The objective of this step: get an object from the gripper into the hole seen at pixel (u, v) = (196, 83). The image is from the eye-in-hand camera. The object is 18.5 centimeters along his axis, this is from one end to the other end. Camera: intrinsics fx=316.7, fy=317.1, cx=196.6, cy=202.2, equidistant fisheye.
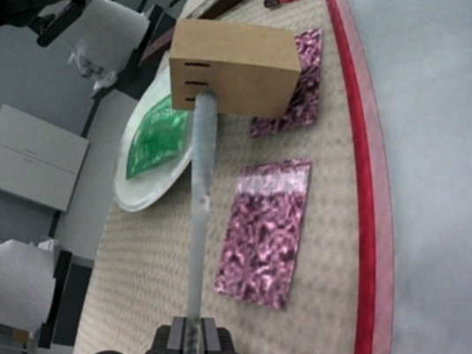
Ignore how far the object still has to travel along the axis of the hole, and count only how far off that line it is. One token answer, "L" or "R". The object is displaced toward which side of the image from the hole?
R

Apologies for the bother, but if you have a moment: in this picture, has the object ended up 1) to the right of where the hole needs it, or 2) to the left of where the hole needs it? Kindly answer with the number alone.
1

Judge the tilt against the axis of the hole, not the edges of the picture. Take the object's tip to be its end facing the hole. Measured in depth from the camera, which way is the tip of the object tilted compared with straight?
Toward the camera

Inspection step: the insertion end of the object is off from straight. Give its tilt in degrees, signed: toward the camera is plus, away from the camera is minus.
10.3°
